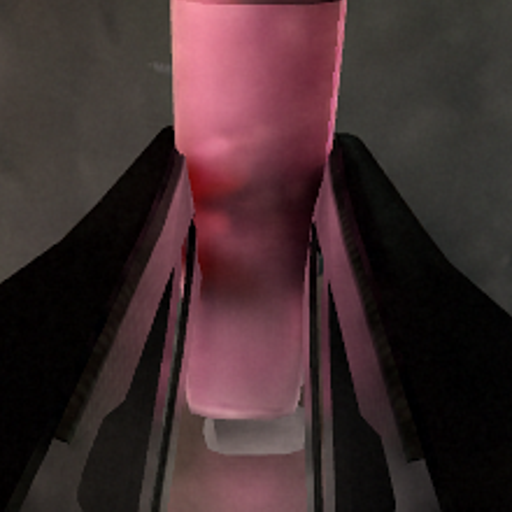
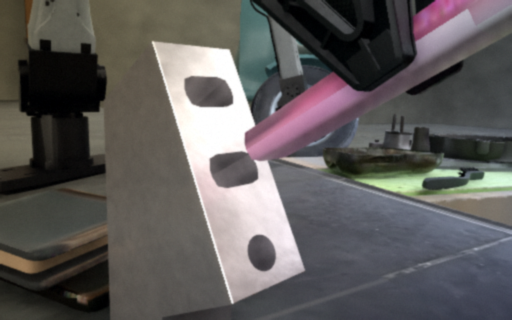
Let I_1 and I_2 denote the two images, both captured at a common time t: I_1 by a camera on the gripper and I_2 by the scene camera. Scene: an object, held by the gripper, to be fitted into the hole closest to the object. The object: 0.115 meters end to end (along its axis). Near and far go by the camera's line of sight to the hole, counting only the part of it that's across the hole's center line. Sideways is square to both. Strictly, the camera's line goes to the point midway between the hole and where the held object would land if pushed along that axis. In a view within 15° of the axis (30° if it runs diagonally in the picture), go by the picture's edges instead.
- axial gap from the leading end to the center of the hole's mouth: 18 mm
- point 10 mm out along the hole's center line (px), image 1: x=255, y=405
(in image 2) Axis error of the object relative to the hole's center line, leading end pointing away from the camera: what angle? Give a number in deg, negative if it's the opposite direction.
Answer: +4
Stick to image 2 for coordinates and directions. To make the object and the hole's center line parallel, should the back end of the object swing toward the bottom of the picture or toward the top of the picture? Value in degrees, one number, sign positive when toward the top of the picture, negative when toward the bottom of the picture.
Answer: 0
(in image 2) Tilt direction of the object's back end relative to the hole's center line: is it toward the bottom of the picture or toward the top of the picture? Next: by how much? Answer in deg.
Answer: 0 deg
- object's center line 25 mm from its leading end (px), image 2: x=320, y=113
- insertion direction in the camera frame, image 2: [-0.62, 0.35, 0.70]
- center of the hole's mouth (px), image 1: x=257, y=428
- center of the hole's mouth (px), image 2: x=234, y=169
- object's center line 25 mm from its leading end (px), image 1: x=245, y=318
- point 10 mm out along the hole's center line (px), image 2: x=252, y=159
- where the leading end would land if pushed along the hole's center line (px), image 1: x=247, y=438
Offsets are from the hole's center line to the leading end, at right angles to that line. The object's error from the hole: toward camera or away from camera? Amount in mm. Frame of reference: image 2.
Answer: Away from camera, 3 mm.
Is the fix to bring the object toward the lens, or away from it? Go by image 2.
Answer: Toward the lens, 3 mm.
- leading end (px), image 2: x=268, y=143
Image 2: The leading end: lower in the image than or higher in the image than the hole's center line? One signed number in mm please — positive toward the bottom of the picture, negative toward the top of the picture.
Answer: -2
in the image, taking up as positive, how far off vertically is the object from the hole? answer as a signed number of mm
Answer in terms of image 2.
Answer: +2 mm
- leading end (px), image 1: x=242, y=396
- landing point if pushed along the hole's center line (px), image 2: x=236, y=162
